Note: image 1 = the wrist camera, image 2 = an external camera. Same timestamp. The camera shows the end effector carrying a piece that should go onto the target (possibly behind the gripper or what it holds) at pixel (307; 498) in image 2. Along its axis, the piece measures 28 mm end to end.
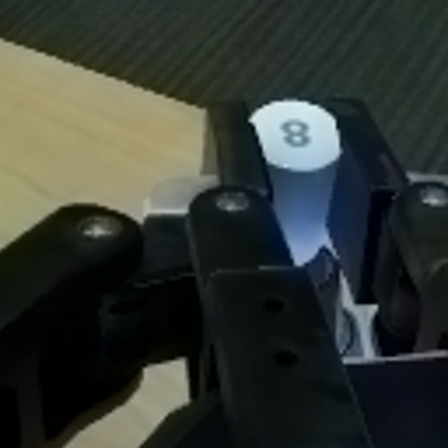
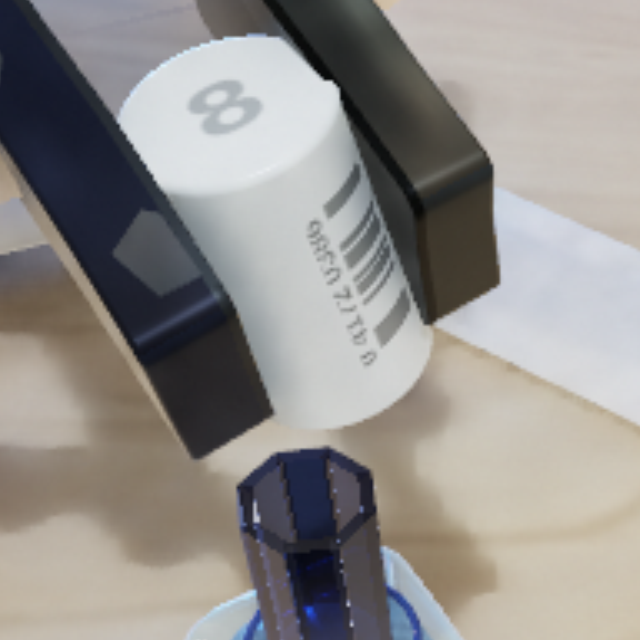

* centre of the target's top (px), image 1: (307, 268)
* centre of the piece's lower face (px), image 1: (276, 233)
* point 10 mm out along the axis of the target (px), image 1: (305, 237)
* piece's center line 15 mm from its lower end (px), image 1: (286, 181)
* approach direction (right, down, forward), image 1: [0.19, 0.74, 0.64]
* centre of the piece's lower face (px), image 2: (335, 353)
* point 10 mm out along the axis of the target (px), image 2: (294, 427)
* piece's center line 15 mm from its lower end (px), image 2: (279, 230)
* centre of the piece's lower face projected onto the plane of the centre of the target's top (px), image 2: (350, 463)
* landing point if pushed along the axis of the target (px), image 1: (281, 279)
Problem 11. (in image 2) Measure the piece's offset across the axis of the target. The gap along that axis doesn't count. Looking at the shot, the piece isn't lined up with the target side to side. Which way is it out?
Right
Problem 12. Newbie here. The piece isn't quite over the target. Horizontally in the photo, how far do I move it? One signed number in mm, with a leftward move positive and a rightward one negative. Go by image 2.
+4.6 mm
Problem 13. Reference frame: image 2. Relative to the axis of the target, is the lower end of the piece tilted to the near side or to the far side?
far side
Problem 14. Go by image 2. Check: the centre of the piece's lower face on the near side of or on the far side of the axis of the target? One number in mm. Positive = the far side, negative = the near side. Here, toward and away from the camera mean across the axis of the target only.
3.6
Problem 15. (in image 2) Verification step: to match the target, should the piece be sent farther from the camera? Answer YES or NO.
NO
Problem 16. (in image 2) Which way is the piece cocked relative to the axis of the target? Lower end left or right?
right
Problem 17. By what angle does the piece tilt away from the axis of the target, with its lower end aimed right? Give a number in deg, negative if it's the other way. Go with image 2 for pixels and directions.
11.6
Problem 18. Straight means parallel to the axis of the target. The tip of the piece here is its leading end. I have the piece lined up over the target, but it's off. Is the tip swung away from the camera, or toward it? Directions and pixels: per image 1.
Away from the camera.
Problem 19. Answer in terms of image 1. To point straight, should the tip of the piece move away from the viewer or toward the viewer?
toward
